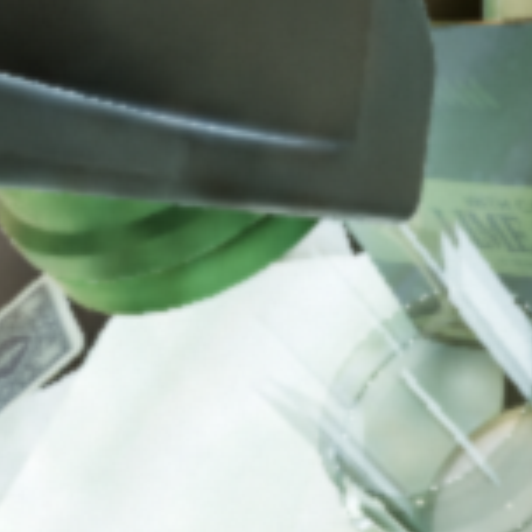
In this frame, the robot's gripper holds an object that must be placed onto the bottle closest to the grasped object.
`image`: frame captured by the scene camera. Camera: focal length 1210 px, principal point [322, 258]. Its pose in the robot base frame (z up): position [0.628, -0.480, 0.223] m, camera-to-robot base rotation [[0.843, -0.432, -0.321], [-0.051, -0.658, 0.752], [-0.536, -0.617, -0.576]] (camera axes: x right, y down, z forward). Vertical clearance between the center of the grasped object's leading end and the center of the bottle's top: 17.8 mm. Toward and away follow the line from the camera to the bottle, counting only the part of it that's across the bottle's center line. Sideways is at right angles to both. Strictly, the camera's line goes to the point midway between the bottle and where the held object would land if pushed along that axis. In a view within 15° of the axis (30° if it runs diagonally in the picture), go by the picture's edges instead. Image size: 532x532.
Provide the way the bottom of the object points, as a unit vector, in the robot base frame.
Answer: [-0.16, 0.02, -0.99]

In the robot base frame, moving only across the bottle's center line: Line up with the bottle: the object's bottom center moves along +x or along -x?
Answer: +x

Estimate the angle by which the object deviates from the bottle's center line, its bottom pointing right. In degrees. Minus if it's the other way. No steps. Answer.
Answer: -8

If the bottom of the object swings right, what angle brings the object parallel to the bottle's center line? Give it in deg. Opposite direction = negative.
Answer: 8

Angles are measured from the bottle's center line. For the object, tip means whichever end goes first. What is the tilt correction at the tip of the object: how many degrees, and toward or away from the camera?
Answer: 5° toward the camera

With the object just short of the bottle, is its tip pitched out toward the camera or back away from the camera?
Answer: Back away from the camera

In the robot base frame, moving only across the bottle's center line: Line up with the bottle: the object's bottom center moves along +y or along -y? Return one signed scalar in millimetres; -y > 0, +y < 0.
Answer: -1.5

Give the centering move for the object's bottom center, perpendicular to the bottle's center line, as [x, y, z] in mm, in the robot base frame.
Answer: [1.8, 1.5, 0.0]

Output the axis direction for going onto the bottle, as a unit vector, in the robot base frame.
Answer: [0.00, 0.00, -1.00]

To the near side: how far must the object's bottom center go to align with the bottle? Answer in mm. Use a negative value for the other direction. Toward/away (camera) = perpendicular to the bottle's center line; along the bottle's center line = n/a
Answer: -0.6

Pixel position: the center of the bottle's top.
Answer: [352, 304]

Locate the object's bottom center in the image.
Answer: [204, 182]

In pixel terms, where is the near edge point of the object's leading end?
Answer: [274, 267]

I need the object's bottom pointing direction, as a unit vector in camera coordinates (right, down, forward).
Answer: [0.40, 0.67, 0.63]

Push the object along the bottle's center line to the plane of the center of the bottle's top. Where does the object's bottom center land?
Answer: [334, 326]

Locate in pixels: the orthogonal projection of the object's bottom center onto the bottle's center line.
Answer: [225, 158]
